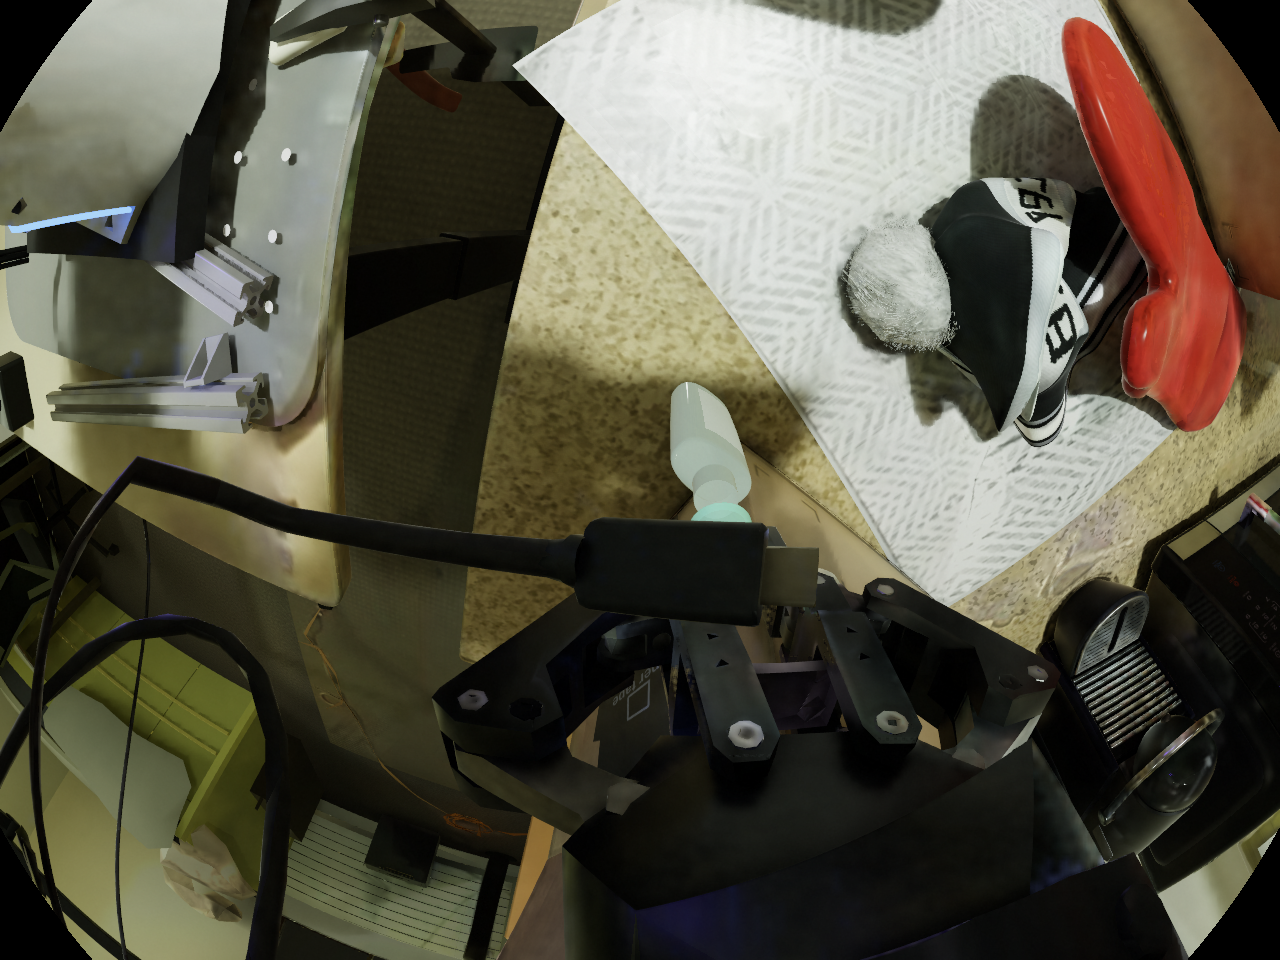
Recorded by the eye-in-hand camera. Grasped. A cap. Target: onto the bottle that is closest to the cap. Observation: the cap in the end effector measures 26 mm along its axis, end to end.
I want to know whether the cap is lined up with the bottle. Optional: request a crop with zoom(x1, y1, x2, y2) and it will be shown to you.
zoom(660, 450, 790, 580)
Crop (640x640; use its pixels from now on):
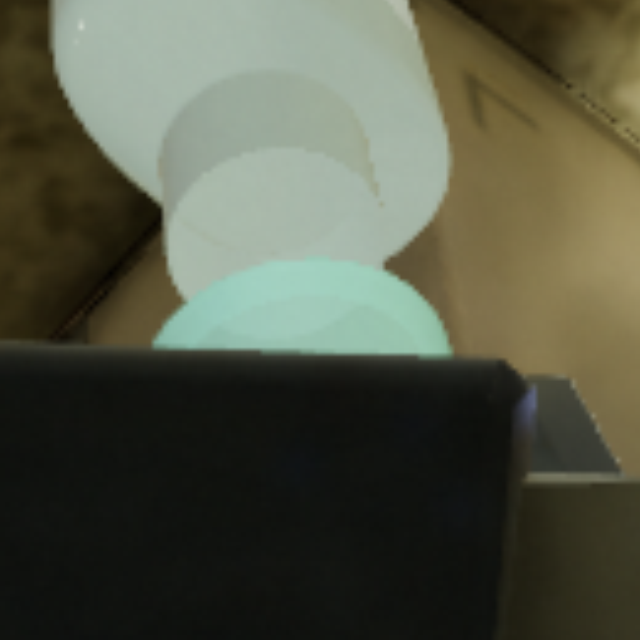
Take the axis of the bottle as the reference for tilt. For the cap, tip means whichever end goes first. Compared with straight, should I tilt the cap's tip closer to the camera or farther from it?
Farther from the camera.
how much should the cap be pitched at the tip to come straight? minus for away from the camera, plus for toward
-9°
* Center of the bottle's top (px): (277, 245)
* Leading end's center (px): (297, 373)
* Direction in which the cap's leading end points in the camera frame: [0.01, -0.61, 0.80]
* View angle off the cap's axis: 43°
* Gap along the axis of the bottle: 17.8 mm
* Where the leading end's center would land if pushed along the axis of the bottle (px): (277, 247)
